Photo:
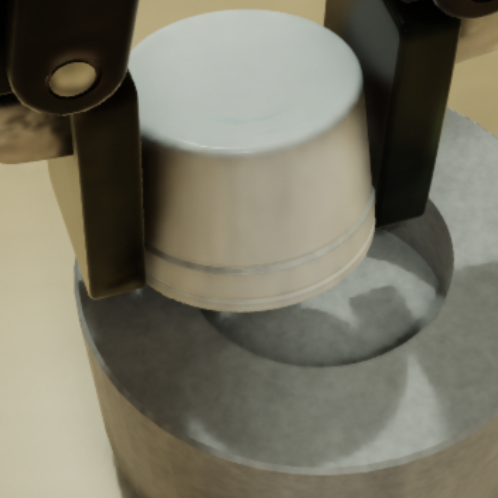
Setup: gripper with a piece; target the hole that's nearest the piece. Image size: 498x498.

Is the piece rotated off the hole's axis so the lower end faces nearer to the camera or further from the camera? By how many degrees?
10° nearer
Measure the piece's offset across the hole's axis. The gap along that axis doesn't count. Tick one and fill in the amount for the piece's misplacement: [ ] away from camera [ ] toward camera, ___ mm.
Toward camera, 3 mm
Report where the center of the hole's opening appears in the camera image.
(318, 254)
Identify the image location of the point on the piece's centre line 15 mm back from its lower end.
(240, 130)
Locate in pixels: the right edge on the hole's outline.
(453, 248)
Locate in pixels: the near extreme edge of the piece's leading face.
(246, 313)
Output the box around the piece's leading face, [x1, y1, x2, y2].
[117, 145, 374, 313]
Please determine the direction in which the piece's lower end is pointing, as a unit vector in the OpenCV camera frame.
[0.07, 0.75, 0.66]
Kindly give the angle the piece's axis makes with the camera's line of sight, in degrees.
49
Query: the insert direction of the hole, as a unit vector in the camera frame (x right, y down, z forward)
[0.07, 0.61, 0.79]
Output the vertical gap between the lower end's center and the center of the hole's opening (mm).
10
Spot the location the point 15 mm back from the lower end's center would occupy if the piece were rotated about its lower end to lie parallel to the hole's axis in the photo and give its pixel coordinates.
(239, 145)
